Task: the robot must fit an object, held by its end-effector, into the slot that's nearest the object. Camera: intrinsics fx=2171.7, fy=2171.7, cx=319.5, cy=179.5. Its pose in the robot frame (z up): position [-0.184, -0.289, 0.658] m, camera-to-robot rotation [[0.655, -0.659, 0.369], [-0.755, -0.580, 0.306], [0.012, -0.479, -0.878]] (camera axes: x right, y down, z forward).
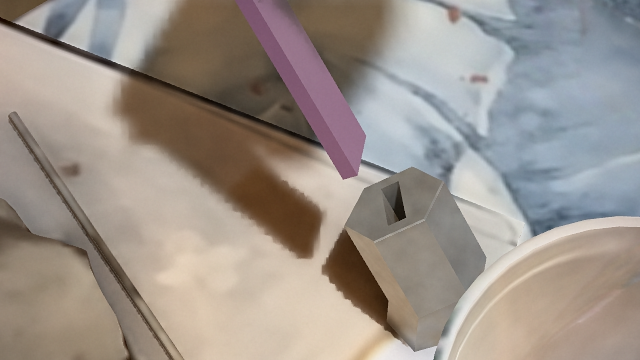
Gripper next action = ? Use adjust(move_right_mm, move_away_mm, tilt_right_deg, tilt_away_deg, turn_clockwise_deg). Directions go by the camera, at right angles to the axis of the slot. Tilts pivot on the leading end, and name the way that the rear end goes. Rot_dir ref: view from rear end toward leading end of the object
adjust(3.2, 7.3, 0, 0, -15)

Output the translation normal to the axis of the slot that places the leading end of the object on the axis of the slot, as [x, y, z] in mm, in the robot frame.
[6.2, 4.1, -3.0]

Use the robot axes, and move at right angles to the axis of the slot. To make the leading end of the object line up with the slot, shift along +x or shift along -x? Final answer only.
+x

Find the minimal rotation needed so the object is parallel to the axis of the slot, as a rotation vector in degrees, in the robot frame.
[0, 0, 0]

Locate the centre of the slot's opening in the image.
x=393, y=203

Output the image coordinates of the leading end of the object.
x=354, y=157

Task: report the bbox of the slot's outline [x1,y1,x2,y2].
[380, 180, 406, 226]

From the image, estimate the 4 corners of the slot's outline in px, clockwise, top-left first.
x=380, y=189, x=398, y=180, x=406, y=217, x=387, y=226

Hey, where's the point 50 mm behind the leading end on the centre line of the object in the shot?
x=280, y=33

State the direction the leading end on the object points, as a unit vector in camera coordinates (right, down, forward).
[0.44, 0.73, 0.52]

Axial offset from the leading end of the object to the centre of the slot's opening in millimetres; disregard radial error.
26.4 mm

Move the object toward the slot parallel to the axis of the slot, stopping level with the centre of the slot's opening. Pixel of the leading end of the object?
x=390, y=219
